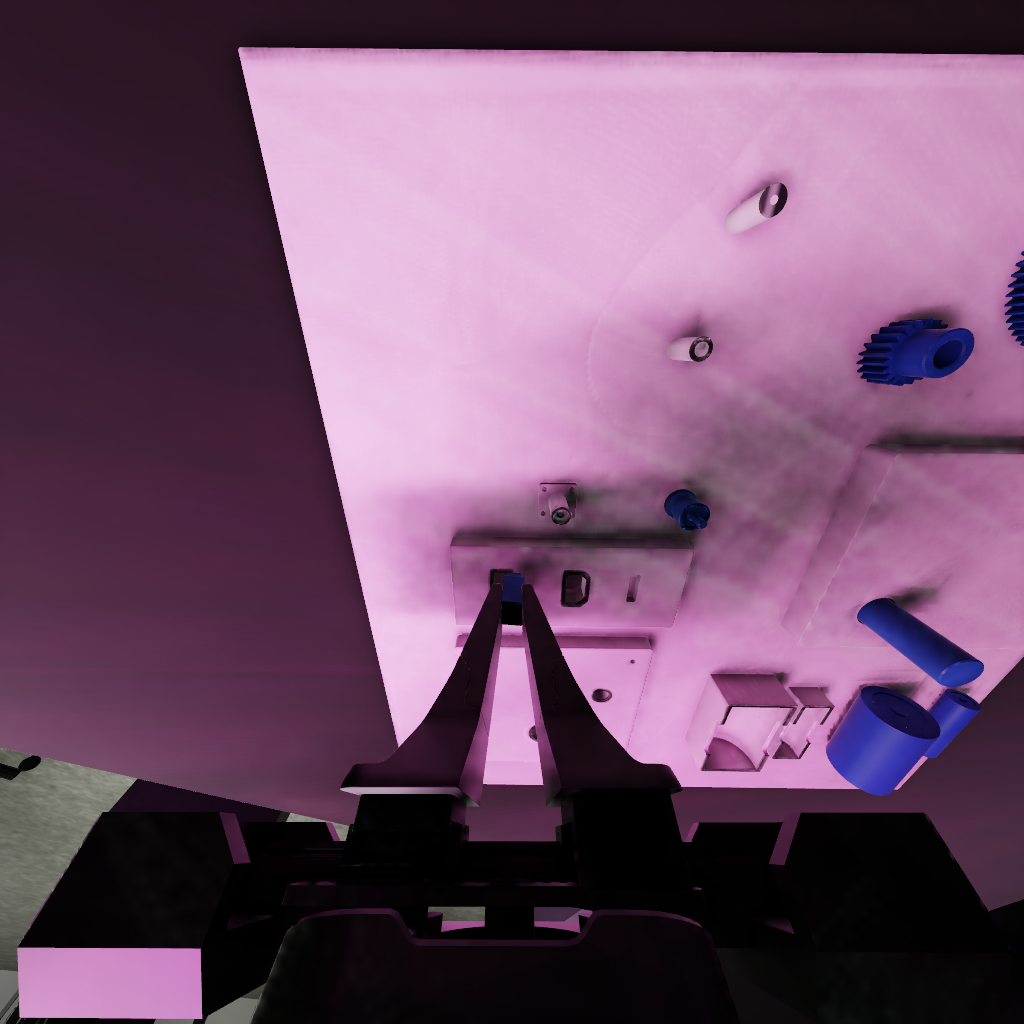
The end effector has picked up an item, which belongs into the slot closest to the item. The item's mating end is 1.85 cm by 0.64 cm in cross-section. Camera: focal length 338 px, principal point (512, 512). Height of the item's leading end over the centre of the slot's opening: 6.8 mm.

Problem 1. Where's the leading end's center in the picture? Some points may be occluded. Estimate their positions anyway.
(512, 591)
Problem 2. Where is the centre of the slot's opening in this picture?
(501, 588)
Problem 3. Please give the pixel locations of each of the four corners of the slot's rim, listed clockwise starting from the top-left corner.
(493, 572), (509, 572), (509, 603), (494, 603)
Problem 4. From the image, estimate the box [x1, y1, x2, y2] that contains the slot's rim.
[493, 572, 509, 603]
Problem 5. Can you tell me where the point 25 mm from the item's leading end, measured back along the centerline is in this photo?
(511, 612)
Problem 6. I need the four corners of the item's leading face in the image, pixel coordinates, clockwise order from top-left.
(507, 572), (521, 573), (517, 610), (504, 609)
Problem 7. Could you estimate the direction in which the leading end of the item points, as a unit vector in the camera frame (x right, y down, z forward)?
[0.02, -0.10, 0.99]
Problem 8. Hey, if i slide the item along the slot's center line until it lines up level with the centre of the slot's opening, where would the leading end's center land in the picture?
(512, 582)
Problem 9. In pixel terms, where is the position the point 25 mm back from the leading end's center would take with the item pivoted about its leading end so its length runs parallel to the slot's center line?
(512, 630)
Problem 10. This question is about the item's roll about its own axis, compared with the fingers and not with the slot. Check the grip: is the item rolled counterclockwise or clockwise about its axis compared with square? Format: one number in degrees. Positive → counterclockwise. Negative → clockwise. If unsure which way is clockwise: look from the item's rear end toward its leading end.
-5
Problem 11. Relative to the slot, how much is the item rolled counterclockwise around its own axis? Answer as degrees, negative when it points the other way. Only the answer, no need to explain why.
-4
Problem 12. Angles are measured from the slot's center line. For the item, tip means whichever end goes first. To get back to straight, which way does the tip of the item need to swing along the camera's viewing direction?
Toward the camera
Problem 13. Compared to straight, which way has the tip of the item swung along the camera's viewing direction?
Away from the camera
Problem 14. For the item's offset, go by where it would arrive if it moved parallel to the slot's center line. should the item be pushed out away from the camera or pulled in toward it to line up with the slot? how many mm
pushed out away from the camera, 3.9 mm
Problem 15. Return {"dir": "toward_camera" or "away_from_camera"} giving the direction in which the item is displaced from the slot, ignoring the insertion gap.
{"dir": "toward_camera"}
